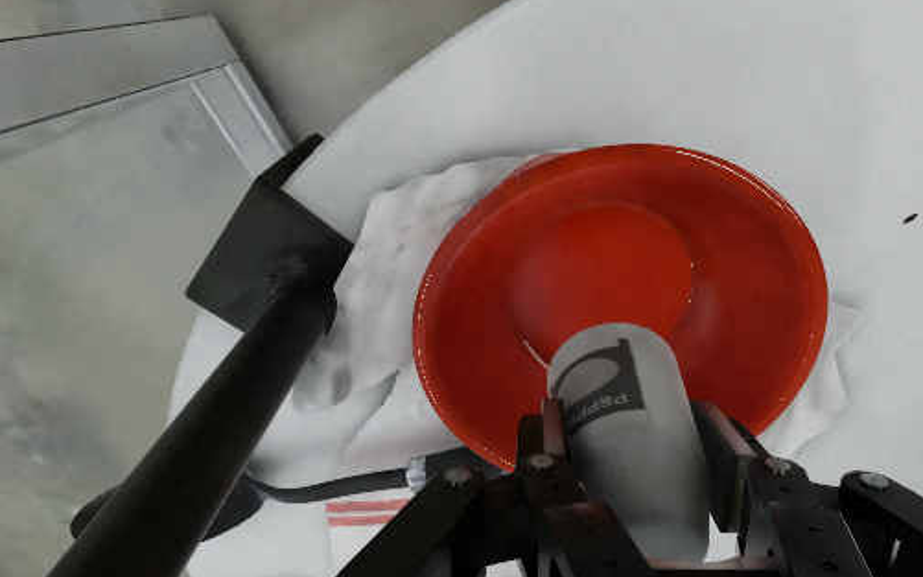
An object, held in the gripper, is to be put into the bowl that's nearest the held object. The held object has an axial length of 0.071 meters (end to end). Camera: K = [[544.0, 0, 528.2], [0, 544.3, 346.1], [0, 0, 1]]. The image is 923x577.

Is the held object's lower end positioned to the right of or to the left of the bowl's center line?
Left
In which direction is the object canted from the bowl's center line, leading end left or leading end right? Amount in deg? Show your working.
Leading end at [611, 377]
50 mm back along its center line: [636, 489]
If it were straight, that would be at [634, 491]
The difference has a component of 2.4 px right
At about 3.78 px/mm, that's 2.4 / 3.78 = 0.6 mm
Its rear end leans asin(0.6 / 50) = 1° that way, so its leading end points left
Final answer: Left, 1°
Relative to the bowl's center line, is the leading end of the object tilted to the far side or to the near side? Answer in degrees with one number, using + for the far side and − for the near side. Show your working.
Leading end at [611, 377]
50 mm back along its center line: [636, 489]
If it were straight, that would be at [634, 491]
The difference has a component of 1.8 px to the near side
At about 2.51 px/mm, that's 1.8 / 2.51 = 0.7 mm
Its rear end leans asin(0.7 / 50) = 1° that way, so its leading end points to the far side
Final answer: 1
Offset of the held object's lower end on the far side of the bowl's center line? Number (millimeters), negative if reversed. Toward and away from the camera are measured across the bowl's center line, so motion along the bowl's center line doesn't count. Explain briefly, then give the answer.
Leading end at [611, 377], bowl at [616, 355]
Gap along the axis ≈ 30.2 mm
Pushed straight in, it lands at [602, 330]
Its miss has a component of 27.3 px to the near side
Scale that way ≈ 2.08 px/mm
Offset = 27.3 / 2.08 = 13.1 mm
Final answer: -13.1
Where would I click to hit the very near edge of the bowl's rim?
[577, 169]
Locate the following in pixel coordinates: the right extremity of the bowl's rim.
[814, 314]
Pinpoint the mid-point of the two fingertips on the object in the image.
[620, 426]
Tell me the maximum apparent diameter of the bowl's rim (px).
390 px
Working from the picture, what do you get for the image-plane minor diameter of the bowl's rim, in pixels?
317 px
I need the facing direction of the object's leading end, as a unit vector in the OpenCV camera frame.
[0.00, -0.55, 0.84]
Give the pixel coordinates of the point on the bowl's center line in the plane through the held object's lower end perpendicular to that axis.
[626, 404]
